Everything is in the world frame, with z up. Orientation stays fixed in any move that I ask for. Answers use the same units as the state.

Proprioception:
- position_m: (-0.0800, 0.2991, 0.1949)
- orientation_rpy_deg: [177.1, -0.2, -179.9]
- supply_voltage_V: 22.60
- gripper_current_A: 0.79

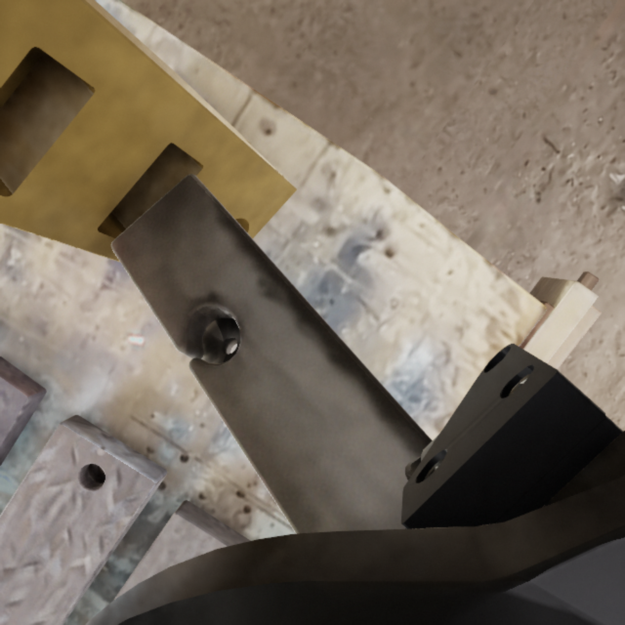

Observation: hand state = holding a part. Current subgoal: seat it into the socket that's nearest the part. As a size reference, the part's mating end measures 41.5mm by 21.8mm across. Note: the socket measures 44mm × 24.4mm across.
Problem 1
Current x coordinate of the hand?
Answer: -0.0800 m
